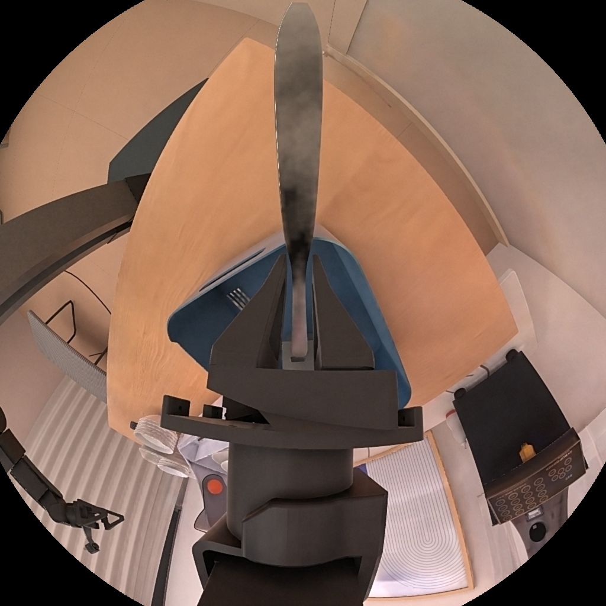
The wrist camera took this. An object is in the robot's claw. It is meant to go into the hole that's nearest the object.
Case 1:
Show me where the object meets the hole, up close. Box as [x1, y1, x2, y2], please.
[250, 290, 350, 390]
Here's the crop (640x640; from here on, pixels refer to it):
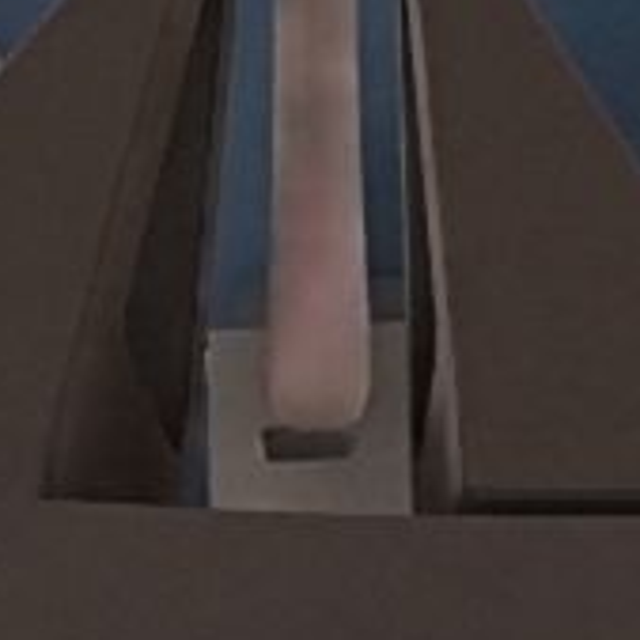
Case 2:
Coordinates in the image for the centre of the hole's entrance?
[307, 442]
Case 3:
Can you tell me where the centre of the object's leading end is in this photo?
[319, 421]
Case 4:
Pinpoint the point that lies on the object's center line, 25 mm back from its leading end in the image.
[318, 341]
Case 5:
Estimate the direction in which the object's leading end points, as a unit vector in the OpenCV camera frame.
[-0.01, 0.63, 0.78]
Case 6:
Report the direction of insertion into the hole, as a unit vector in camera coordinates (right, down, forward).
[0.00, 0.49, 0.87]
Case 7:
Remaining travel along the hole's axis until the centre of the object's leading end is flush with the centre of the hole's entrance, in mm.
17.3 mm
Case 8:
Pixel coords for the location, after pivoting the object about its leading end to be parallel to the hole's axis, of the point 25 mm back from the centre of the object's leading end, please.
[316, 369]
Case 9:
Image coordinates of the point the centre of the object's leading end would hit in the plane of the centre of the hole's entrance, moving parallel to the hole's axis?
[320, 452]
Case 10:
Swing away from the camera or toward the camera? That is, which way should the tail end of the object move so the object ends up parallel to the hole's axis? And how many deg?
toward, 10°
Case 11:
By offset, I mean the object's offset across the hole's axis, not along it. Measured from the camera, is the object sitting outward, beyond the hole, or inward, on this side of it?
Inward
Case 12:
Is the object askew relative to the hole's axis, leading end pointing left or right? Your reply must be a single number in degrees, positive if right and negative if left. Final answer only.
-1
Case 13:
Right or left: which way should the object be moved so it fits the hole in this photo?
left
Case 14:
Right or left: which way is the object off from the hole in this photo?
It's off to the right.
